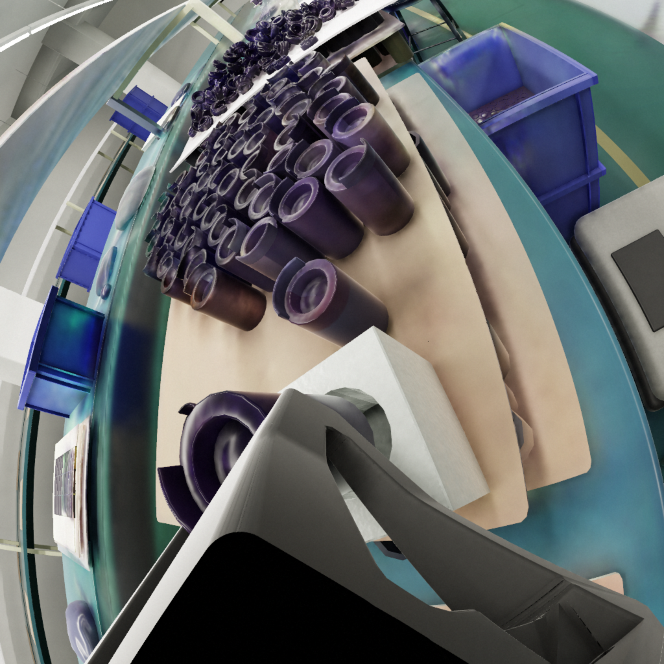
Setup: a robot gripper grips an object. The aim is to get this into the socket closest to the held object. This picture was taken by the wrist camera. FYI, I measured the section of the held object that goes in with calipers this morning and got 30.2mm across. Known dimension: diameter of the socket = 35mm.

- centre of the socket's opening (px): (340, 443)
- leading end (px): (327, 445)
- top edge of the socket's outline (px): (345, 387)
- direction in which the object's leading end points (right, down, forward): [0.46, 0.17, 0.87]
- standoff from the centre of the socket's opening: 0.38 cm
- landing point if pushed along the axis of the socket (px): (335, 446)
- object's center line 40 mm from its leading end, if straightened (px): (215, 430)
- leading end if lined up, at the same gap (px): (332, 442)
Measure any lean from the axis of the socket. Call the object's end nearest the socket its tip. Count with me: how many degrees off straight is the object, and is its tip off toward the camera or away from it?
10 degrees, away from the camera.
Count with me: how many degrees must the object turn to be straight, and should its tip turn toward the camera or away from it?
10 degrees, toward the camera.
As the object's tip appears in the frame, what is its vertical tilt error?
Tip tilted up
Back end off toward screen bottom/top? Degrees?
Toward screen bottom, 9°
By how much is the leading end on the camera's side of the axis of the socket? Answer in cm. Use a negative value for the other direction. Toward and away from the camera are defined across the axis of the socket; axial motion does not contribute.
-0.17
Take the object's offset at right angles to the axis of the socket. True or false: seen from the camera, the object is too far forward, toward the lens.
False
